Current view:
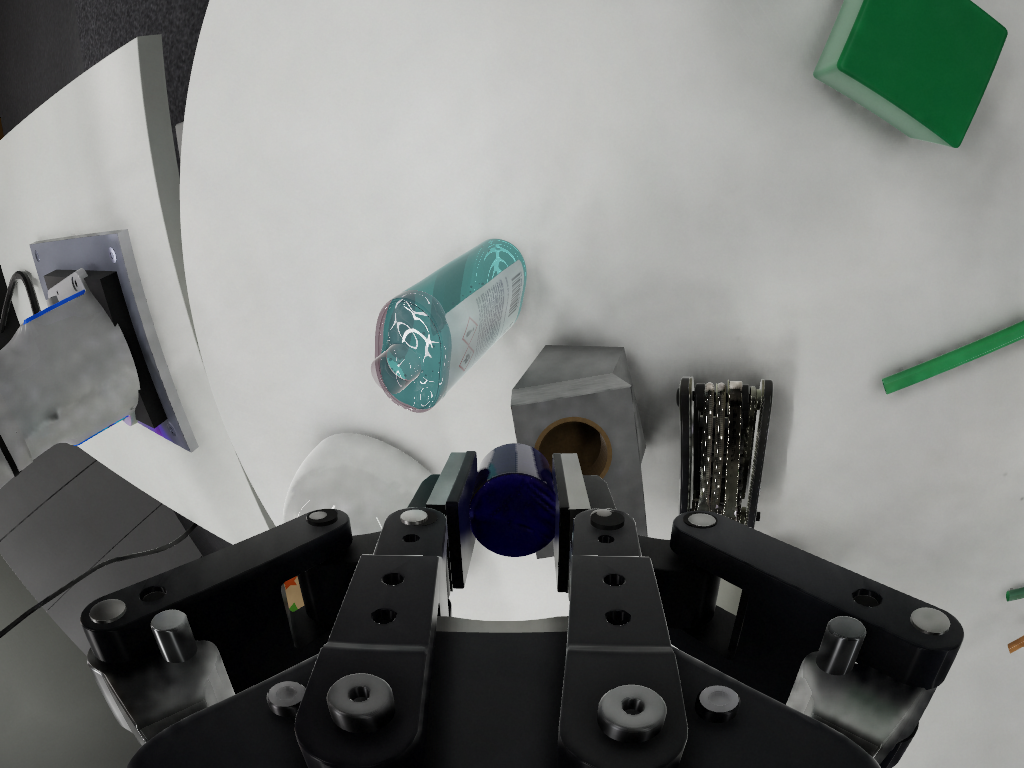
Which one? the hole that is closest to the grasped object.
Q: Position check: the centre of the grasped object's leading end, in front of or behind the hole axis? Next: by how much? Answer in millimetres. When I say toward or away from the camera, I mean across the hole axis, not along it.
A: 8.7 mm in front
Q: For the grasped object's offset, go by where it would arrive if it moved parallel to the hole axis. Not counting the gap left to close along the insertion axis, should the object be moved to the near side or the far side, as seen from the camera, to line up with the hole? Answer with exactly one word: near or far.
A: far
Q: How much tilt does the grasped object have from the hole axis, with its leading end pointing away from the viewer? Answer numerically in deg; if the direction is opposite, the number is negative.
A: -3
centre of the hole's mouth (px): (572, 455)
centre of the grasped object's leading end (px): (514, 478)
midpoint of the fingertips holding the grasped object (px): (517, 483)
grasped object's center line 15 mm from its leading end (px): (514, 498)
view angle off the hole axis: 17 degrees
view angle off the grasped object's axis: 21 degrees
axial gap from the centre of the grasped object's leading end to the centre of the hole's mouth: 41.6 mm
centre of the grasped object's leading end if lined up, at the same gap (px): (587, 493)
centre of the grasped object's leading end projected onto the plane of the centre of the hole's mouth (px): (515, 443)
